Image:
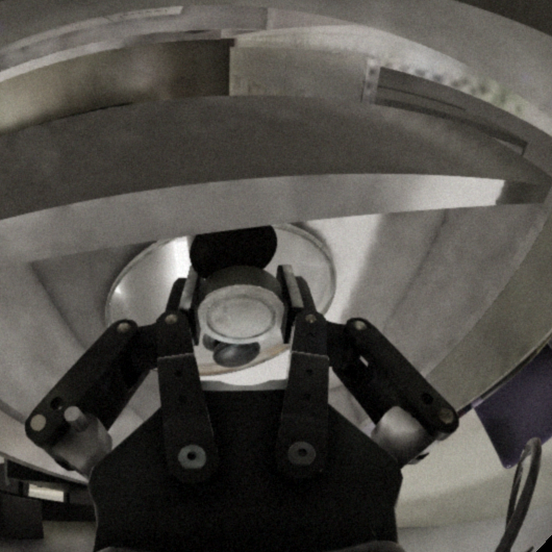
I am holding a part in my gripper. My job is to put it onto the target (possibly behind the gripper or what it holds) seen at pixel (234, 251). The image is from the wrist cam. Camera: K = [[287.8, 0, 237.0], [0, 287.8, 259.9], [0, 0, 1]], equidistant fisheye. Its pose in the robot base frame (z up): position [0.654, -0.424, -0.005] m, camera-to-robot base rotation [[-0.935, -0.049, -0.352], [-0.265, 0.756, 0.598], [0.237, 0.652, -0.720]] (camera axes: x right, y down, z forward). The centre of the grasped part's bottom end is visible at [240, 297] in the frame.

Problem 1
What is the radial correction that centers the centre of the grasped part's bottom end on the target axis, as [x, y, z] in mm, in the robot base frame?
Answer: [6.7, -21.0, 0.0]
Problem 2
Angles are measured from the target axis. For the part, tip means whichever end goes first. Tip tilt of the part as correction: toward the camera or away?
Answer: As correction, the tip should be tilted 6° toward the camera.
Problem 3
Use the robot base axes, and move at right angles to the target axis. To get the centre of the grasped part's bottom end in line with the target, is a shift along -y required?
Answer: yes
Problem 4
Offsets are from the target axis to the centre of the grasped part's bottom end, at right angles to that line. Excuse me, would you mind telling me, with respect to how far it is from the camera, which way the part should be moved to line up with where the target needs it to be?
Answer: Nearer the camera
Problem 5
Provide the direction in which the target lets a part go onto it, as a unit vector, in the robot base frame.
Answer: [0.00, 0.00, -1.00]
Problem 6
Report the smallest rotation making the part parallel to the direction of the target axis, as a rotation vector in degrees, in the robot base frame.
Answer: [0, -13, 0]
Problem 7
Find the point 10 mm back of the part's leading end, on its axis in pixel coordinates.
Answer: [241, 313]
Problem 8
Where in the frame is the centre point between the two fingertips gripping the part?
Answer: [239, 277]
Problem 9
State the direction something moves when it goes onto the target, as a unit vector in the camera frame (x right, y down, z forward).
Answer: [-0.24, -0.65, 0.72]
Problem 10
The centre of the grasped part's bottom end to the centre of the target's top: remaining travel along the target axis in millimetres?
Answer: 8.5 mm
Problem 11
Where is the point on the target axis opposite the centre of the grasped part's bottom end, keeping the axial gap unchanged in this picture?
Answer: [239, 264]
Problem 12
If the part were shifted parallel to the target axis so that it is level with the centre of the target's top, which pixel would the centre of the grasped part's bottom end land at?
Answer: [236, 285]
